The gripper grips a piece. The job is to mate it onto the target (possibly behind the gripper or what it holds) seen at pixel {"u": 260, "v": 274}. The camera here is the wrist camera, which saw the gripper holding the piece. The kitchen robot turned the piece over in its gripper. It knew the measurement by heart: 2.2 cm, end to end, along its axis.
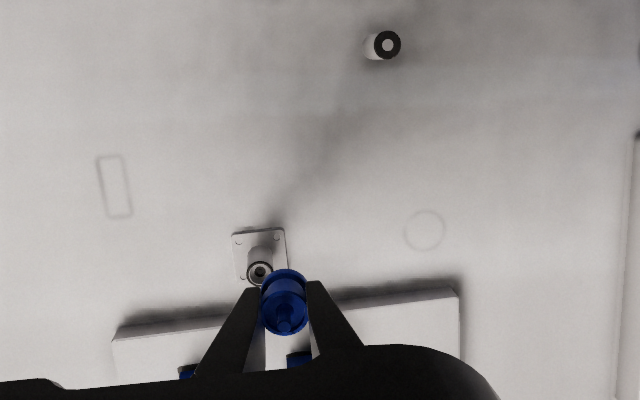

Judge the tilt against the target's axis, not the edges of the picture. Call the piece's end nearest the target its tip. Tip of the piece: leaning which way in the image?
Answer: Right

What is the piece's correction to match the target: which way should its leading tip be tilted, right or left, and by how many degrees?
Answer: Left, 3.3 degrees

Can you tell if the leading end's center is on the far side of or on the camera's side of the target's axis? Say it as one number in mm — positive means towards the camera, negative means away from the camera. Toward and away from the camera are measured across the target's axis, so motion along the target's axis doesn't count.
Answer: -3.0

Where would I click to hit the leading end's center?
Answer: (285, 290)

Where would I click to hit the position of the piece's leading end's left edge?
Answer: (260, 292)

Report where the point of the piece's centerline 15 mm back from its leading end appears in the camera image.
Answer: (284, 314)

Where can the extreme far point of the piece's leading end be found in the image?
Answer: (286, 313)

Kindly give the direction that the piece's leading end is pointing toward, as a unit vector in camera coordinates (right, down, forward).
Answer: [-0.05, -0.25, 0.97]

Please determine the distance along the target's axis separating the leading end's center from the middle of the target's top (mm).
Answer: 6.5

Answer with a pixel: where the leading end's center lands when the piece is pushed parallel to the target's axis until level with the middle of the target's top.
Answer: (284, 282)

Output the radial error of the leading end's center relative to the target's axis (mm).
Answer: 7.8
